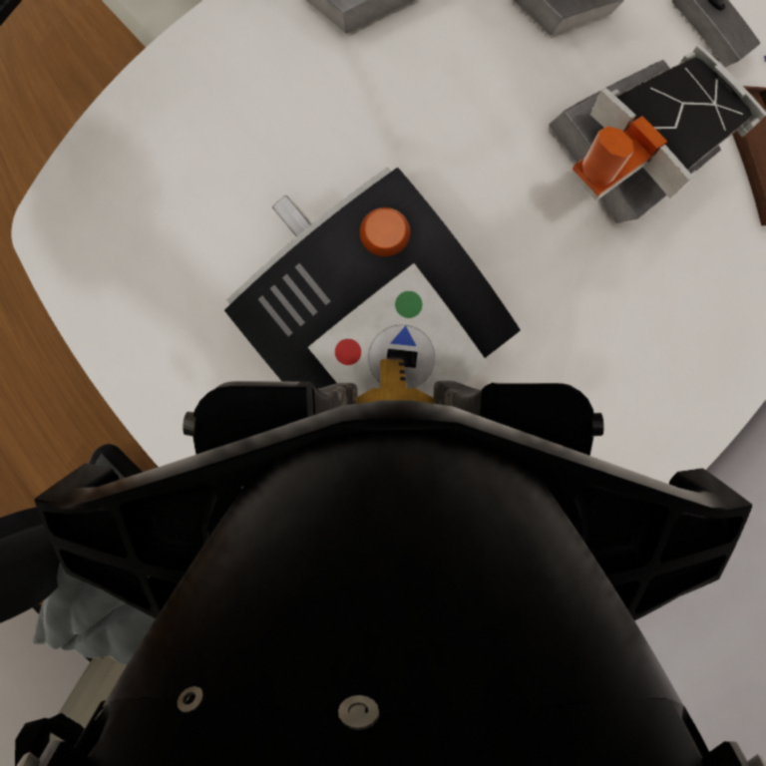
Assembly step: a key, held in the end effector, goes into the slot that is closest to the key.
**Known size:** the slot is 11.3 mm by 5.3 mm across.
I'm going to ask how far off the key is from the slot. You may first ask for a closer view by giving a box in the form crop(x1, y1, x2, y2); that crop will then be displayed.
crop(330, 320, 430, 420)
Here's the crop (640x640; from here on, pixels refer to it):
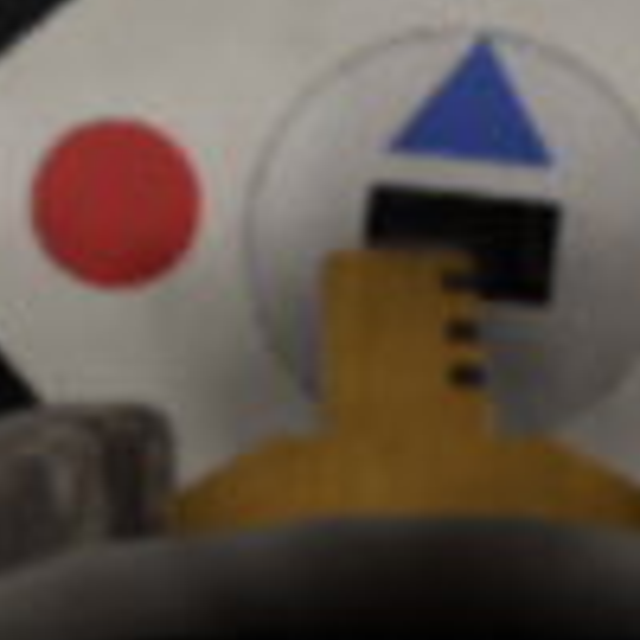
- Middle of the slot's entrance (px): [460, 245]
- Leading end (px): [393, 258]
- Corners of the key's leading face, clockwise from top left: [326, 239], [461, 239], [460, 277], [326, 278]
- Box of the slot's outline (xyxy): [368, 193, 551, 296]
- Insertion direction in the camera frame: [-0.01, -0.25, 0.97]
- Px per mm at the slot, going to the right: 14.4

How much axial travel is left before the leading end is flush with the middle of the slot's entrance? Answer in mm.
Unclear when looking along the axis: roughly 2 to 20 mm. A side view would settle it.
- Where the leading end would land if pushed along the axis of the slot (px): [391, 243]
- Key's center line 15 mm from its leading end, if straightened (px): [400, 305]
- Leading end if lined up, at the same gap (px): [464, 260]

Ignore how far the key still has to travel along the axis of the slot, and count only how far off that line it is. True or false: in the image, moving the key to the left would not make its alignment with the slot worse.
False

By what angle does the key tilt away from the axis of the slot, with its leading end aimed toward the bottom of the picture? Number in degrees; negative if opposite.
-20

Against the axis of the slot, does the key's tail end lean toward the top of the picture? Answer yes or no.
No
